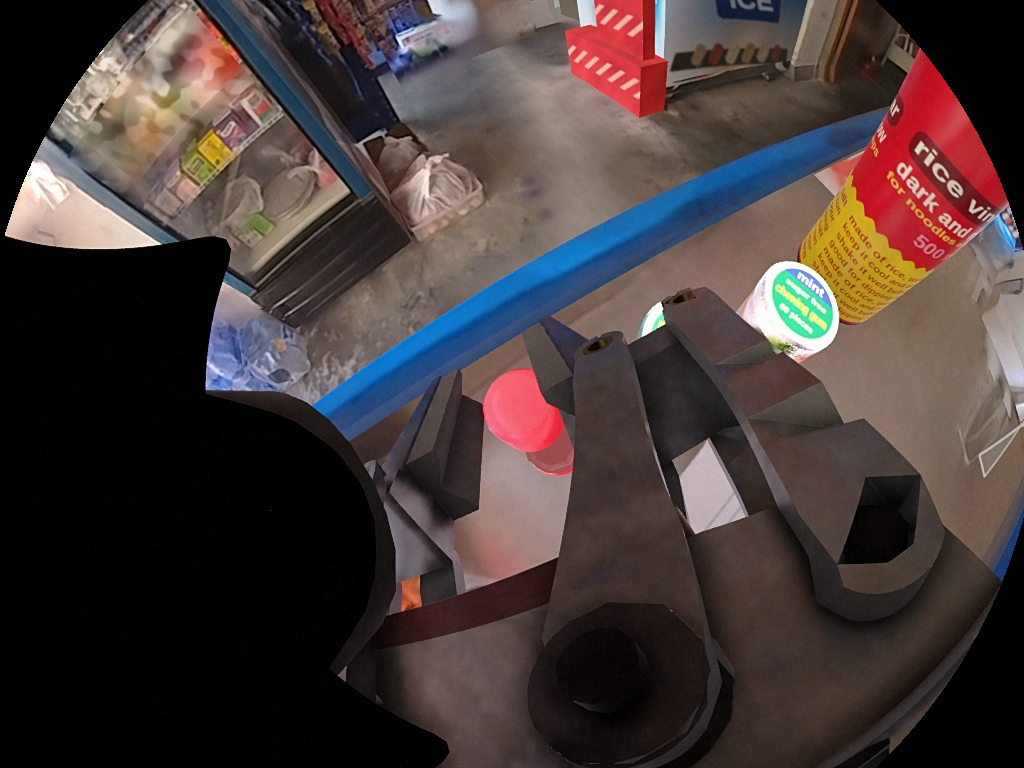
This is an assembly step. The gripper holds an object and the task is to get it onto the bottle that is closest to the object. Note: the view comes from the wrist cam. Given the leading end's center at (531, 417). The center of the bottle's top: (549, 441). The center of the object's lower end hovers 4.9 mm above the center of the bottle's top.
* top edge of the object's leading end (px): (533, 384)
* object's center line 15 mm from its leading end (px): (520, 405)
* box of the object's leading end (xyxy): [498, 384, 566, 452]
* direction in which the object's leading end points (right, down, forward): [0.33, 0.37, 0.87]
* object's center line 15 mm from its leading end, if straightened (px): (525, 411)
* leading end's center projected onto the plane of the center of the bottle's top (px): (533, 418)

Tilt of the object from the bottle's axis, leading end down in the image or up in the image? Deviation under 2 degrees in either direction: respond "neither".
down

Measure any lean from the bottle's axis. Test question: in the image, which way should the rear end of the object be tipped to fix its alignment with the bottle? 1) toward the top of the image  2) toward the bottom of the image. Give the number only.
2

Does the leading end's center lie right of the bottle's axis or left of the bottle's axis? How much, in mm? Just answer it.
7 mm left

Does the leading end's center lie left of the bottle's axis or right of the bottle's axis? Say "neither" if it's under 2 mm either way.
left

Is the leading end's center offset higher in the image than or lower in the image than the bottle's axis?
higher

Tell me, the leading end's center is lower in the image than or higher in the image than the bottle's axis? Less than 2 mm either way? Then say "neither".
higher

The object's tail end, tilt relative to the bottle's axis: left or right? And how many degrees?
7.2 degrees left

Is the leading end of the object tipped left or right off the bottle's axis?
right
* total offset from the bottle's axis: 12 mm
